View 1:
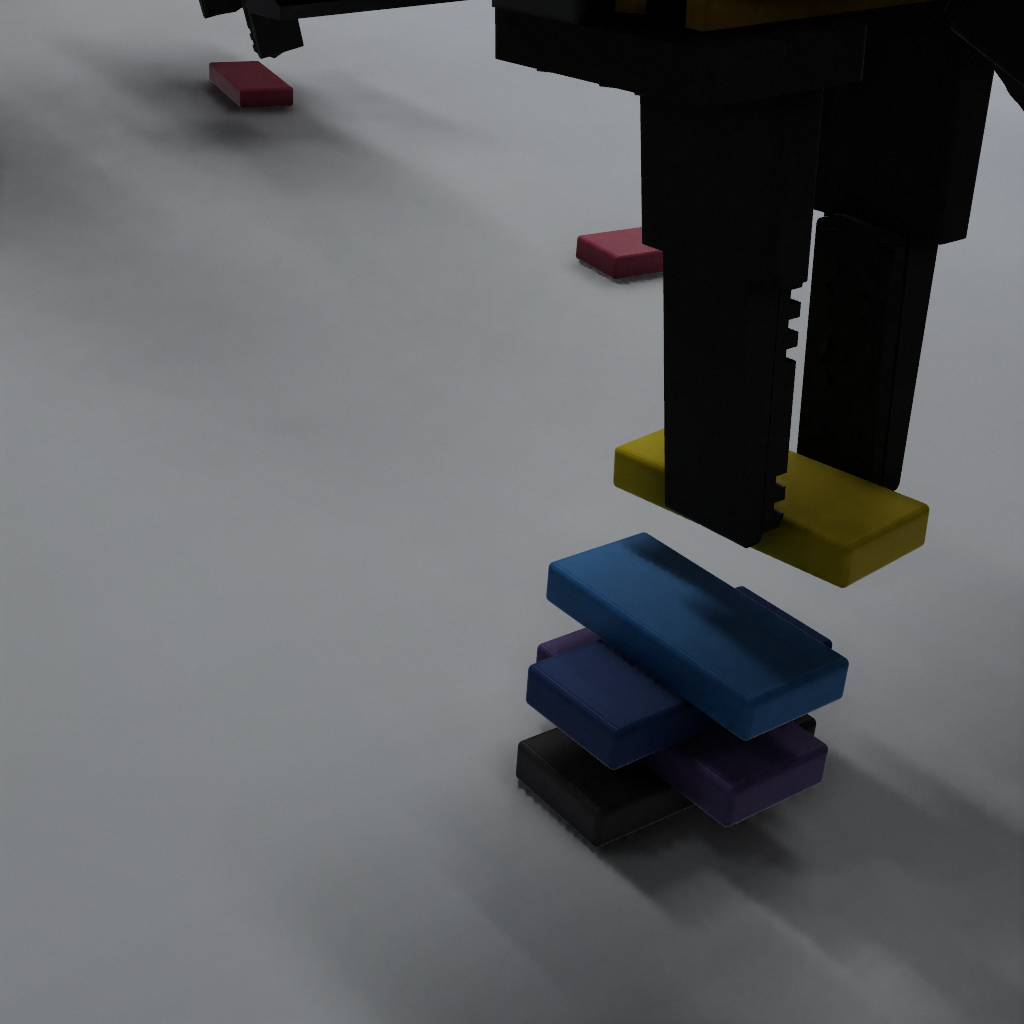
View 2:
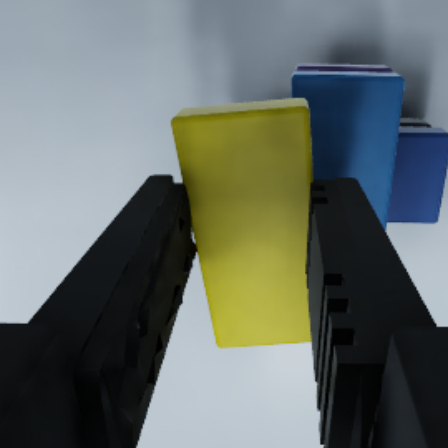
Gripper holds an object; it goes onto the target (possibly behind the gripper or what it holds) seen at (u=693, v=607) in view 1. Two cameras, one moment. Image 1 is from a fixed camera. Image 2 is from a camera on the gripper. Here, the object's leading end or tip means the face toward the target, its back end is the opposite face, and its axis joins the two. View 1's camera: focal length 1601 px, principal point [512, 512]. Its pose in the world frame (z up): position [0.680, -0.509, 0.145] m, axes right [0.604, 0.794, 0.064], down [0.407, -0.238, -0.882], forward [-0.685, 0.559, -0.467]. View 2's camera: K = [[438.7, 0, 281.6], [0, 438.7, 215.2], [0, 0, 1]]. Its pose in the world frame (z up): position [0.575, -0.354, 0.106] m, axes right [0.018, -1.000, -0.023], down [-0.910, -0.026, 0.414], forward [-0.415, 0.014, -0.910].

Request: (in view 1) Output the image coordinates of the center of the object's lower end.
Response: [763, 516]
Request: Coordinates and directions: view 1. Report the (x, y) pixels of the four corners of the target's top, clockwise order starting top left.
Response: [544, 560], [645, 527], [855, 659], [751, 703]
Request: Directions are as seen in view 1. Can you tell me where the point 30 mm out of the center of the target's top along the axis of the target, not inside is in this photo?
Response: [719, 416]
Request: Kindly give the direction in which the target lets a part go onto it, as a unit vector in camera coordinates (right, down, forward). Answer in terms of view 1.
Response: [-0.06, 0.88, 0.47]
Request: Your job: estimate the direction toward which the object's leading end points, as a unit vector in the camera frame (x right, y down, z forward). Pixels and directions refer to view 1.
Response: [-0.02, 0.89, 0.45]
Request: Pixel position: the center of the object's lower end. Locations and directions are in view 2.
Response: [258, 226]
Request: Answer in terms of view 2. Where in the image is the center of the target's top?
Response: [339, 193]
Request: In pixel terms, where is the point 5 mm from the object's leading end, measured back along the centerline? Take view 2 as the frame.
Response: [256, 240]
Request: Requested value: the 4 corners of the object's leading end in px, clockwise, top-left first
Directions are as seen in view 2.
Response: [178, 107], [307, 95], [320, 318], [220, 325]
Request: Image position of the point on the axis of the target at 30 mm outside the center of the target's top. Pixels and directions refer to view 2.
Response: [362, 279]
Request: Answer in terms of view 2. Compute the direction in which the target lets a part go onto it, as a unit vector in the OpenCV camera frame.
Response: [0.02, -0.41, 0.91]
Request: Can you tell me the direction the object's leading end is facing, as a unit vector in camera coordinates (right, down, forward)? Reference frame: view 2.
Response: [0.00, -0.46, 0.89]
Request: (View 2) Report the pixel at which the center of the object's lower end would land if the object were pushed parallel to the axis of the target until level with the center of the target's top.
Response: [261, 204]
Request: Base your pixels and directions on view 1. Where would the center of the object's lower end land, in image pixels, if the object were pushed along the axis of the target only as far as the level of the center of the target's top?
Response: [754, 572]
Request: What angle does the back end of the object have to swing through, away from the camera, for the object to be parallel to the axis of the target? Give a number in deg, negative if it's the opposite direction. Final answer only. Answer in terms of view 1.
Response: -1
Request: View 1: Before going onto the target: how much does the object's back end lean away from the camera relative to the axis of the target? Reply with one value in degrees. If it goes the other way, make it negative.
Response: 1
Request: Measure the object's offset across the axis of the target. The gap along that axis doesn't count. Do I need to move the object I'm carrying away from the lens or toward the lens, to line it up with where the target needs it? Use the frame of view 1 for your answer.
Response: I need to move it toward the lens.
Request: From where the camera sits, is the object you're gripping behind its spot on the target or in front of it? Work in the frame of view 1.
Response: Behind
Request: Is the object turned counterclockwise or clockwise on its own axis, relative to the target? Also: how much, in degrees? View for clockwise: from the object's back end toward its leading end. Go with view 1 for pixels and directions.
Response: Counterclockwise, 6°
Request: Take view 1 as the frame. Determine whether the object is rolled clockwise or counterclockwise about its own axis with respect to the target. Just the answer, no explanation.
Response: Counterclockwise
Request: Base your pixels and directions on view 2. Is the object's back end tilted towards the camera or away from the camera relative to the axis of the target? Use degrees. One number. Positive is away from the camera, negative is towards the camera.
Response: 3
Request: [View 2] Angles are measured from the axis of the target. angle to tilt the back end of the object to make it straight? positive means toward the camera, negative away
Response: +3°
